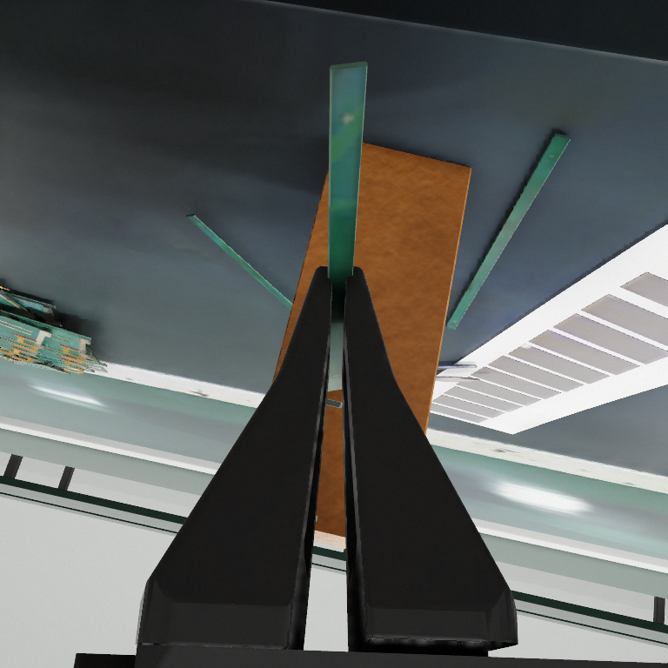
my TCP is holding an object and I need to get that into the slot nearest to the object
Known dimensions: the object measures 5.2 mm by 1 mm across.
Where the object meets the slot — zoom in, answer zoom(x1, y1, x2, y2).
zoom(290, 330, 390, 430)
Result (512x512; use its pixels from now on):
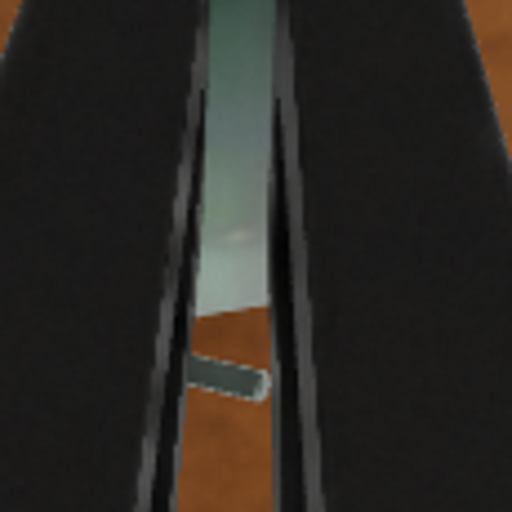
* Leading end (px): (235, 301)
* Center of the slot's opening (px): (214, 375)
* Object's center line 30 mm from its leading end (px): (246, 40)
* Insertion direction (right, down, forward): [-0.08, 0.34, 0.94]
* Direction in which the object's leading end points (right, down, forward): [-0.01, 0.47, 0.88]
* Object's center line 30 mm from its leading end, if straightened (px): (290, 124)
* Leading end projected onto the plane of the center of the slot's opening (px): (212, 376)
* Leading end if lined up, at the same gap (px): (237, 300)
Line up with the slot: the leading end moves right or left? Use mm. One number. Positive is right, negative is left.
0.1
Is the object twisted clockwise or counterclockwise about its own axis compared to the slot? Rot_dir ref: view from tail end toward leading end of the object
Counterclockwise
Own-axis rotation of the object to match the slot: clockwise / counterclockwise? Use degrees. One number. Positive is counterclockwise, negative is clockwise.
-22.7
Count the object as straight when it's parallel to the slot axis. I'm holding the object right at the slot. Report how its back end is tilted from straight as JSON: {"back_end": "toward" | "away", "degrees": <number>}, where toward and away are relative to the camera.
{"back_end": "away", "degrees": 6.6}
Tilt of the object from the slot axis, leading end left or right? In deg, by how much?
Right, 5.9 degrees
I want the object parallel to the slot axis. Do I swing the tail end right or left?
Right
